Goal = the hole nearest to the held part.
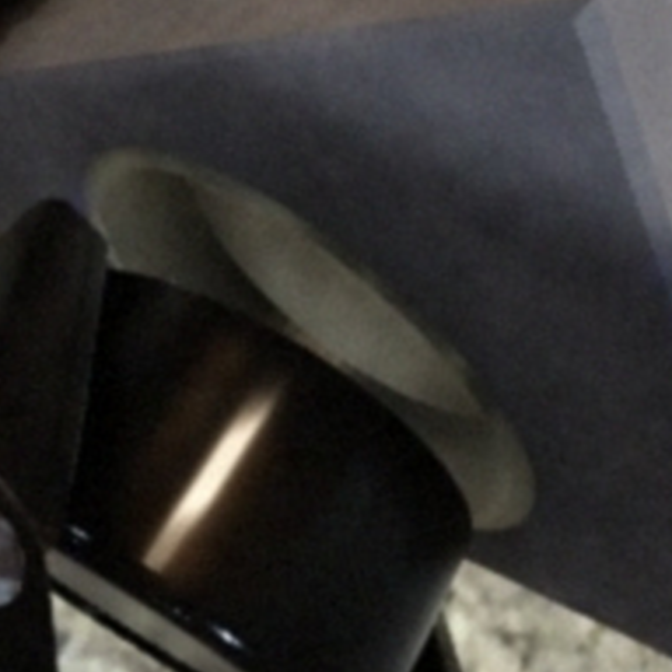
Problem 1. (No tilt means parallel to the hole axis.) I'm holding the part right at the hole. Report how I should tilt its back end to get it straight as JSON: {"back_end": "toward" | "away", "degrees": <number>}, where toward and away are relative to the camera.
{"back_end": "away", "degrees": 6}
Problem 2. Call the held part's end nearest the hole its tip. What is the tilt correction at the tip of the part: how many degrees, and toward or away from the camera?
6° toward the camera
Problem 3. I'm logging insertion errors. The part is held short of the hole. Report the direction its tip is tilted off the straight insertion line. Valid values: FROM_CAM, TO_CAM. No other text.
FROM_CAM
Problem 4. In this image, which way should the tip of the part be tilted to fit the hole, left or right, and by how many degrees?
Right, 7 degrees
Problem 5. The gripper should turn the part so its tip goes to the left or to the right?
So the tip goes to the right.
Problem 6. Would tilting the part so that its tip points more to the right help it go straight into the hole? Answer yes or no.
yes
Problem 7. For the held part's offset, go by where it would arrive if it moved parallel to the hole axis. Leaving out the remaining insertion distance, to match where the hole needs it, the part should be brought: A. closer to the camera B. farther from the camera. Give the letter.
B
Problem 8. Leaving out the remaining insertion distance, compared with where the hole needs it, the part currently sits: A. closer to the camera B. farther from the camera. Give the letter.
A
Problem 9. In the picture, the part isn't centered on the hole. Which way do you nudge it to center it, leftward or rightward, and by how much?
Leftward, 1.3 mm
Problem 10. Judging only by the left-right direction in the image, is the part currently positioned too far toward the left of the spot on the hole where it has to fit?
No
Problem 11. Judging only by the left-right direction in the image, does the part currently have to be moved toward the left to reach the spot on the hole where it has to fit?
Yes
